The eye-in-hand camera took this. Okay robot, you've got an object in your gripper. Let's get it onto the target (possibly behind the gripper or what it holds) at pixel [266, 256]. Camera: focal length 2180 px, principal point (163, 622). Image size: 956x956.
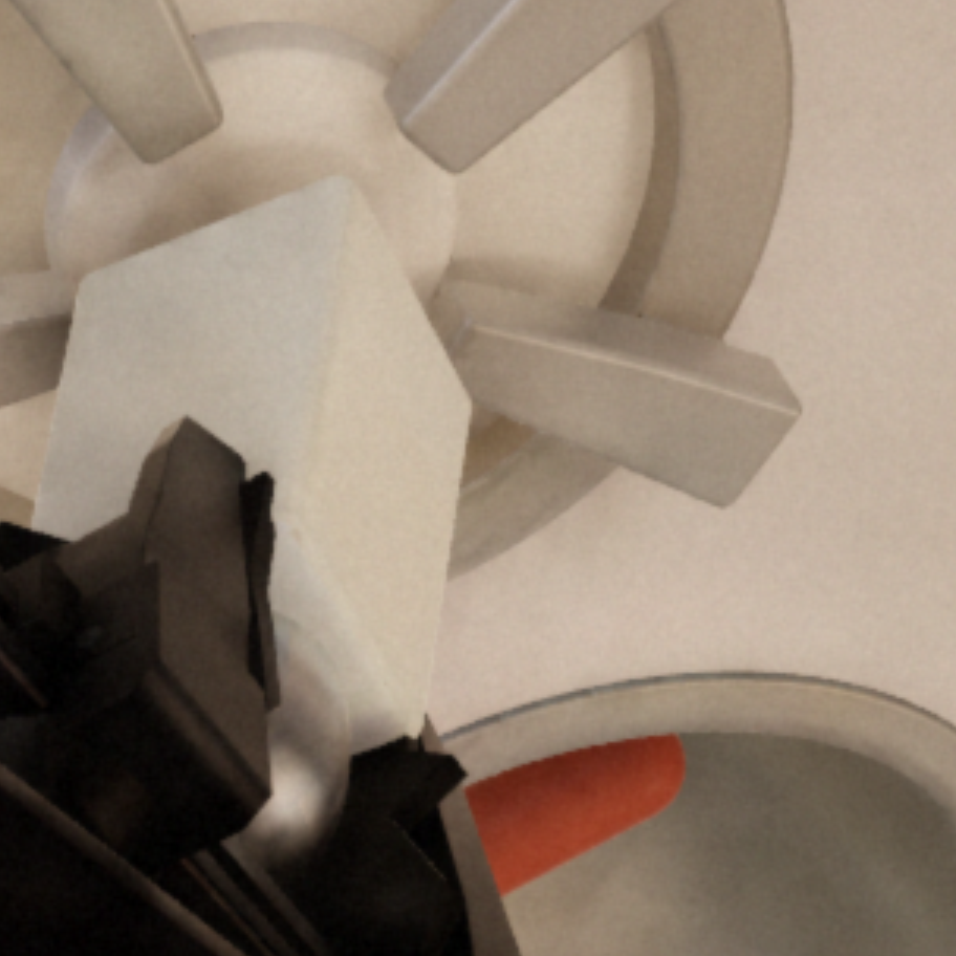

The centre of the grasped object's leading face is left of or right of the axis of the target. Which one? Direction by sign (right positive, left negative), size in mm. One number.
-2.2
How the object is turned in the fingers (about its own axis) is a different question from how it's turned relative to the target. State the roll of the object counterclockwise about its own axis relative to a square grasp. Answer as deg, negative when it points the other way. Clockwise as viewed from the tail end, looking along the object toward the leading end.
-5.4
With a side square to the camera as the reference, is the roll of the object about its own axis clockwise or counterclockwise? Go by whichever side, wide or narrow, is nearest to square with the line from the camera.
counterclockwise
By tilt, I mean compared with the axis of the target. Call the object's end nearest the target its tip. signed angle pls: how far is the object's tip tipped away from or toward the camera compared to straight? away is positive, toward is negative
+6.4°
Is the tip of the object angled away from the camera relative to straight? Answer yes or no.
yes
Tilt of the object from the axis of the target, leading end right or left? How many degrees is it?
15.9° right
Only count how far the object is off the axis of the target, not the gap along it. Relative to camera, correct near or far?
Far
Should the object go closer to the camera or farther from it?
Farther
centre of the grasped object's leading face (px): (277, 345)
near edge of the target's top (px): (222, 130)
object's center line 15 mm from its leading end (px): (263, 425)
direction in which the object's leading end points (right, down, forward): [0.14, -0.65, 0.75]
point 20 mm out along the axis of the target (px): (302, 354)
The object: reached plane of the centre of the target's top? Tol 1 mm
no
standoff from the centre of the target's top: 18.7 mm
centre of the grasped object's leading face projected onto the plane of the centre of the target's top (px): (245, 254)
